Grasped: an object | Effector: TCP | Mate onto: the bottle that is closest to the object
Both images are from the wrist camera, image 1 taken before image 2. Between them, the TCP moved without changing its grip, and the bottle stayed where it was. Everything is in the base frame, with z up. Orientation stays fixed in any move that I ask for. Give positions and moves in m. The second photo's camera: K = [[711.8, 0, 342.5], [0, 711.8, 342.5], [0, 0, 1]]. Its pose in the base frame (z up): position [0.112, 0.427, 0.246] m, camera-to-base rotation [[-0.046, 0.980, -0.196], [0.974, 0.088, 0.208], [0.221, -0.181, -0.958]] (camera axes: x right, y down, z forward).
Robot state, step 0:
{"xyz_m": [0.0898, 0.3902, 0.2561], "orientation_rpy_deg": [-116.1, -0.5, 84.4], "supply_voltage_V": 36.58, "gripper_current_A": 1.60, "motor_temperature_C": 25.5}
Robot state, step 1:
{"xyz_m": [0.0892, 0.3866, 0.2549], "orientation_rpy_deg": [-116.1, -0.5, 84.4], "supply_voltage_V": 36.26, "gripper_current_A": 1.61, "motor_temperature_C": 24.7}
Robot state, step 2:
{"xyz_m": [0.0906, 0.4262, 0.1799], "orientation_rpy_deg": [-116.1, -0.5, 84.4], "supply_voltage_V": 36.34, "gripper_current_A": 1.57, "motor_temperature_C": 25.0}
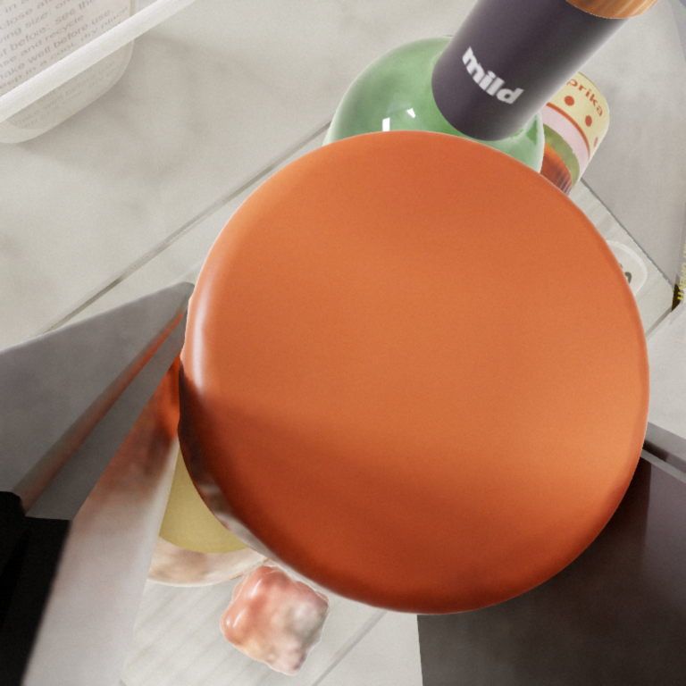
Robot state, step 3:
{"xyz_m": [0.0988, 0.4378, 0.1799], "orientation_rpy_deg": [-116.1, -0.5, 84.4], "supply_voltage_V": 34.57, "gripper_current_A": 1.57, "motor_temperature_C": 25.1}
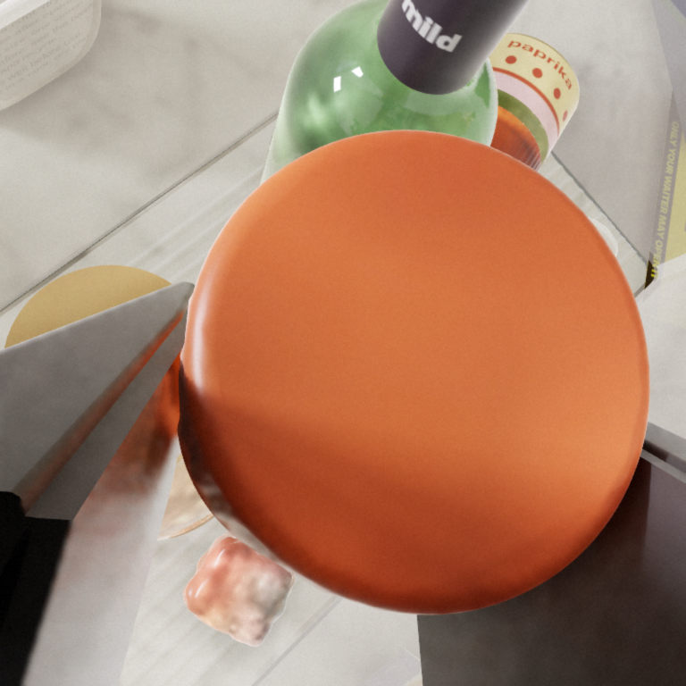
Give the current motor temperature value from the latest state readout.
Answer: 25.1 C
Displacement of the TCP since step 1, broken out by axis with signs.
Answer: [0.0096, 0.0512, -0.0750]
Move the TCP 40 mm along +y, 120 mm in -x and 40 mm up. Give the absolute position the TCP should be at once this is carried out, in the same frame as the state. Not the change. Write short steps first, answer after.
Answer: Now at [0.0988, 0.4378, 0.1799]
Move by [-0.1200, 0.0400, 0.0400]
x: 0.0988 - 0.1200 = -0.0212
y: 0.4378 + 0.0400 = 0.4778
z: 0.1799 + 0.0400 = 0.2199
Answer: [-0.0212, 0.4778, 0.2199]
